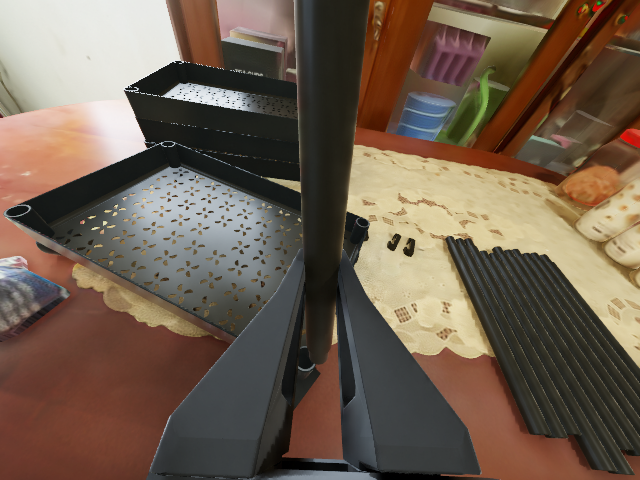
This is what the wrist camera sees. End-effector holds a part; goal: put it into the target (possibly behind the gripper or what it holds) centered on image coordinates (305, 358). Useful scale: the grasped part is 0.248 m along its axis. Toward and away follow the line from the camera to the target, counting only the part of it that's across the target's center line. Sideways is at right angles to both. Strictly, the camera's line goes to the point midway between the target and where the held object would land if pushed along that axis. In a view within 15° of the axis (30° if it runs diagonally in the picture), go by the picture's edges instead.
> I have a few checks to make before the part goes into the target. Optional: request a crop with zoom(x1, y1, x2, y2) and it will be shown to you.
zoom(270, 300, 370, 400)
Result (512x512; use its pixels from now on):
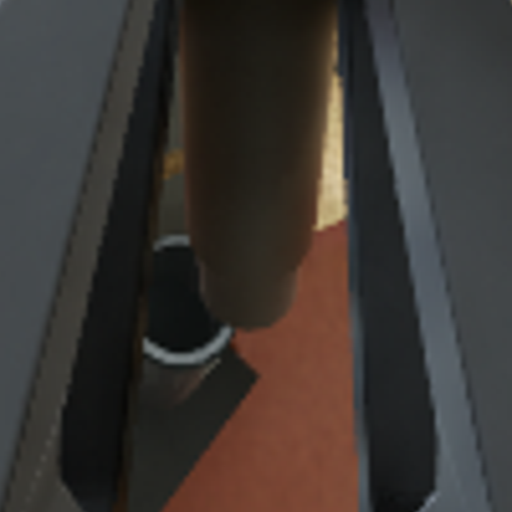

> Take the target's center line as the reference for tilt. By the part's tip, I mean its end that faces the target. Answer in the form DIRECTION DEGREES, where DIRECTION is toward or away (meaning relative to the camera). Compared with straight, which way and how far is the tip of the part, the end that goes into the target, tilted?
toward 5

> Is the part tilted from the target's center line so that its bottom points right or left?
right

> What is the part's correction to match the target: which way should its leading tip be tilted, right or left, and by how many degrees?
Left, 12 degrees

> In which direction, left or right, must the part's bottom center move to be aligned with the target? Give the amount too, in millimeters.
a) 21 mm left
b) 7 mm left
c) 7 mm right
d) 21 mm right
b

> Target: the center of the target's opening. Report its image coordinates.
(181, 297)

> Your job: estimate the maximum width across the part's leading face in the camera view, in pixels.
101

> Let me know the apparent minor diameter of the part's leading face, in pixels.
98

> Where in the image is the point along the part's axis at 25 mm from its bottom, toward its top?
(252, 187)

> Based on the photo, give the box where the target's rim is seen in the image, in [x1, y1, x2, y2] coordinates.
[133, 246, 229, 351]

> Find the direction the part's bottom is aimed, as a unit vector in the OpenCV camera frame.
[-0.02, 0.78, 0.63]

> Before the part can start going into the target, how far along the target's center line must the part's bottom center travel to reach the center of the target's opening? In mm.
Hard to tell from this far: probably 4 to 24 mm. A closer look would settle it.

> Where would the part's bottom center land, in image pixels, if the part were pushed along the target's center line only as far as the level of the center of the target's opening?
(233, 307)
